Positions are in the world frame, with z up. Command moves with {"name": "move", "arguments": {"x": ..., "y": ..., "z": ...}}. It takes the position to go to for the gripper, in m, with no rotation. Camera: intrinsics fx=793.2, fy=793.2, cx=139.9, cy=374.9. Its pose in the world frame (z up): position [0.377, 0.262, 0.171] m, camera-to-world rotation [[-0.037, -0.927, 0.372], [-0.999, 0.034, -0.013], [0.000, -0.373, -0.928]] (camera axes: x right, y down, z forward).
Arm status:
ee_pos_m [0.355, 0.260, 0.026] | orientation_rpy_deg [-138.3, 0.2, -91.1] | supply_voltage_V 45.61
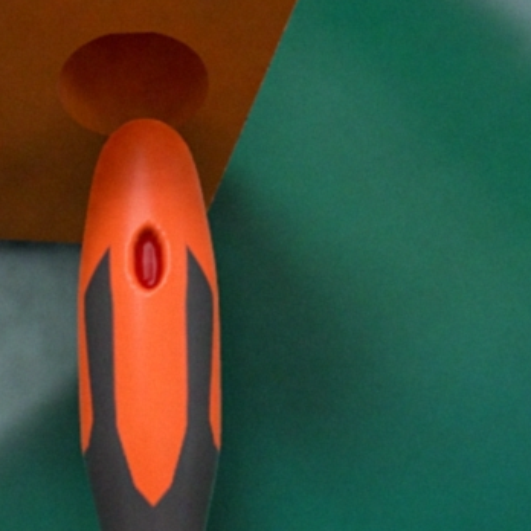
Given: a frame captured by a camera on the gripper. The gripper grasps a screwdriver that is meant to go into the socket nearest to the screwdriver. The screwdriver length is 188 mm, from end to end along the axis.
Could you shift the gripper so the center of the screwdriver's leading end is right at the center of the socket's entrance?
{"name": "move", "arguments": {"x": 0.359, "y": 0.262, "z": 0.031}}
